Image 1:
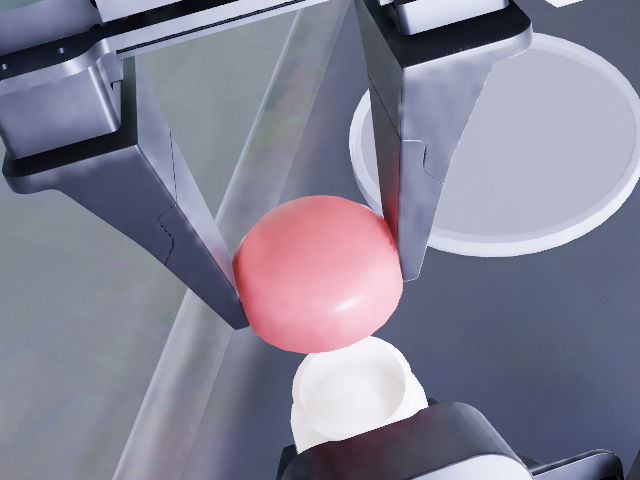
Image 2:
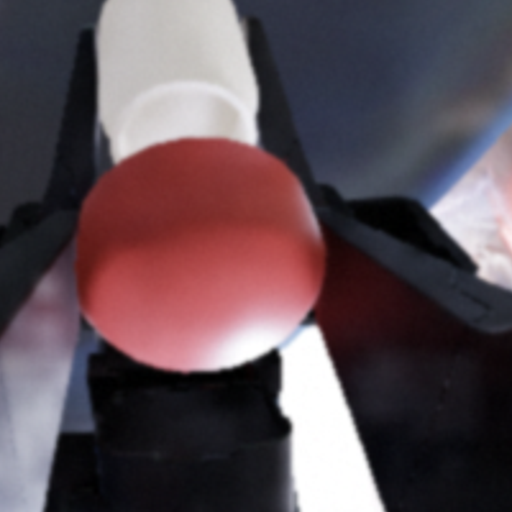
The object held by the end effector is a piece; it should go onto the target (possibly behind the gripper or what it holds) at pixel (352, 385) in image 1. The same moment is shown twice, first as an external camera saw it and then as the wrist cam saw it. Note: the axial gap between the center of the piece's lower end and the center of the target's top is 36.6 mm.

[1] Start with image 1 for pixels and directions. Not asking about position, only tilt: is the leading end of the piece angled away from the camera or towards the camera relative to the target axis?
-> towards
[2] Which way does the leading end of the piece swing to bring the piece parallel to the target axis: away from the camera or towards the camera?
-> away
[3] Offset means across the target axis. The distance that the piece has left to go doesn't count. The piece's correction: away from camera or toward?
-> Toward the camera.
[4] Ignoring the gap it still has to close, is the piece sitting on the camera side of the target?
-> No
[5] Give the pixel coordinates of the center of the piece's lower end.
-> (321, 288)
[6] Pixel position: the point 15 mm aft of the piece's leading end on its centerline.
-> (311, 248)
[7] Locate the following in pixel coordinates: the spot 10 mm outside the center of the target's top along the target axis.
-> (347, 366)
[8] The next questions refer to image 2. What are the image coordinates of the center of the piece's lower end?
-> (195, 236)
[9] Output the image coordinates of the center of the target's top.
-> (184, 143)
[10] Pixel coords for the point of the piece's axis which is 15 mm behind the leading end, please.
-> (203, 298)
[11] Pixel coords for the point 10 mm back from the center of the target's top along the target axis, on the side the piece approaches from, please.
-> (187, 172)
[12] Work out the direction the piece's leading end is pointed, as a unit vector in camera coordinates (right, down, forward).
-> [-0.06, -0.57, 0.82]
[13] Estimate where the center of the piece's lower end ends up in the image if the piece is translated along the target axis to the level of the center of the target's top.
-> (179, 116)
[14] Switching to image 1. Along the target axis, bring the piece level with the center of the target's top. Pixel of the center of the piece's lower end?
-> (341, 364)
